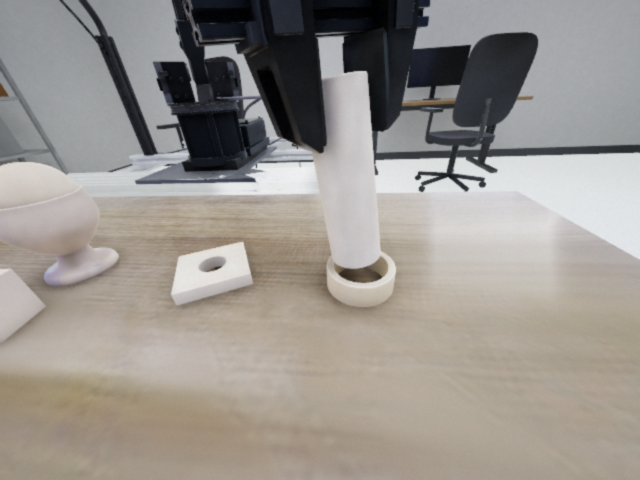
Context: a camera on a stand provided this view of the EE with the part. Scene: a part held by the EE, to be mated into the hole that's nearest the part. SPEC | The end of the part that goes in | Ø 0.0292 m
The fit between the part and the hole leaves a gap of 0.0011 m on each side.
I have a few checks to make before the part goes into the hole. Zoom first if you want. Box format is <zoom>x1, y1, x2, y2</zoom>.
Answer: <zoom>240, 50, 520, 330</zoom>
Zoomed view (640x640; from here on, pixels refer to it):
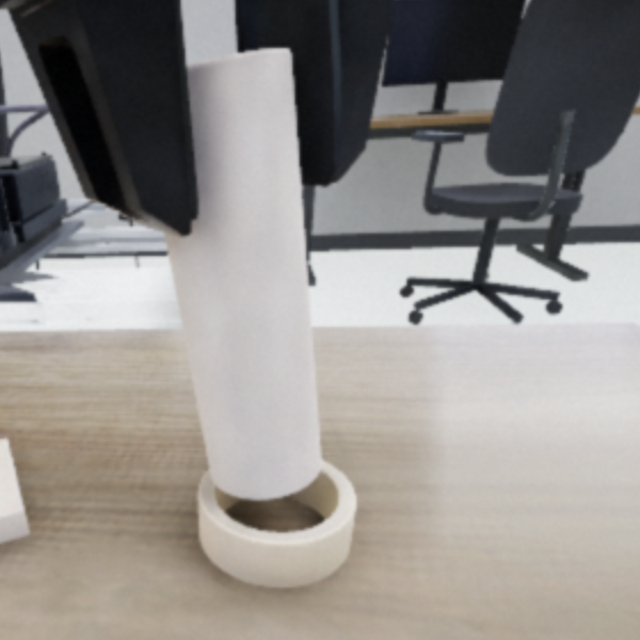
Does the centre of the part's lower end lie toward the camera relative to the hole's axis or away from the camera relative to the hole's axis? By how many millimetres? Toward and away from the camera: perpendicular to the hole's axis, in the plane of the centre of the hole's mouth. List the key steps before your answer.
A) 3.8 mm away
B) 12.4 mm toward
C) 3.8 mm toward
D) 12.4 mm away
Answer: Leading end at (265, 466), hole at (275, 488)
Gap along the axis ≈ 4.3 mm
Pushed straight in, it lands at (264, 479)
Its miss has a component of 8.4 px away from the camera
Scale that way ≈ 2.24 px/mm
Offset = 8.4 / 2.24 = 3.8 mm
So: A
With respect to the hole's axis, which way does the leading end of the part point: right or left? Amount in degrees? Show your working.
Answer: Leading end at (265, 466)
50 mm back along its center line: (239, 279)
If it were straight, that would be at (272, 278)
The difference has a component of 32.3 px left
At about 4.58 px/mm, that's 32.3 / 4.58 = 7.1 mm
Its top leans asin(7.1 / 50) = 8° that way, so its leading end points right
So: 8° right
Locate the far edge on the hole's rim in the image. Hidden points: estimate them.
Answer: (276, 454)
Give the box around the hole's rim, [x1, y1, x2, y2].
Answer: [213, 454, 340, 531]
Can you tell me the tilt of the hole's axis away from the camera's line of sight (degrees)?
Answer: 53
